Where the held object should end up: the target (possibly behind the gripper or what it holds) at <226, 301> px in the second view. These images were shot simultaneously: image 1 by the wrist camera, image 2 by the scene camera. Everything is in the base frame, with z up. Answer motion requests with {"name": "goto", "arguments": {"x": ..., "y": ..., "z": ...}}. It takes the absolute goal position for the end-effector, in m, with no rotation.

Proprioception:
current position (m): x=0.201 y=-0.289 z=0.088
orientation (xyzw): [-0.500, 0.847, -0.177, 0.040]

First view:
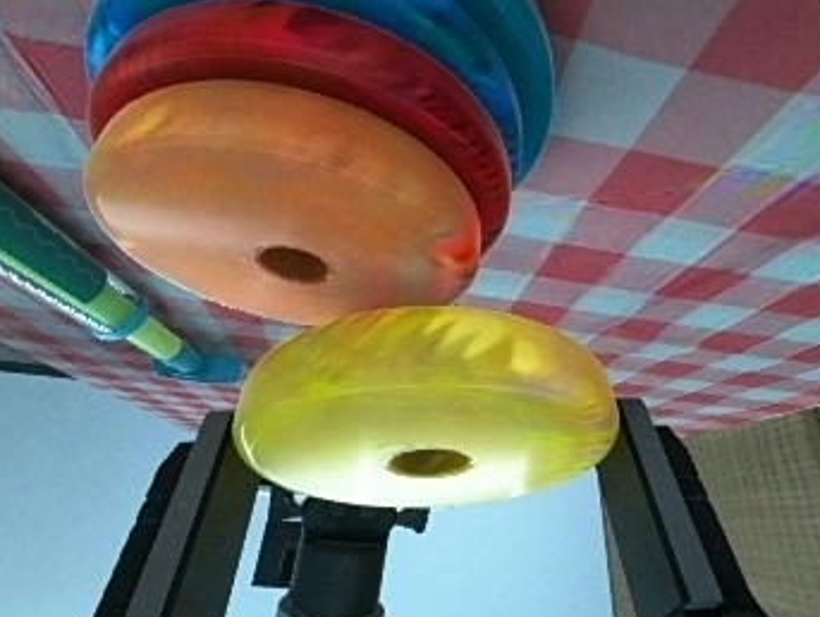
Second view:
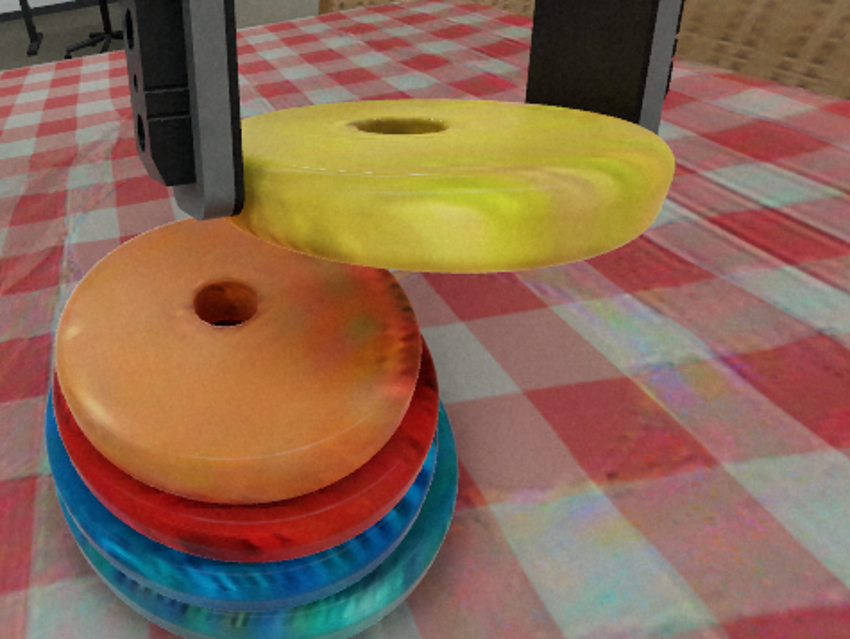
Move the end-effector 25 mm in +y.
{"name": "goto", "arguments": {"x": 0.201, "y": -0.264, "z": 0.088}}
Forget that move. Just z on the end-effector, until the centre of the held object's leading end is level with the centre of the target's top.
{"name": "goto", "arguments": {"x": 0.201, "y": -0.289, "z": 0.062}}
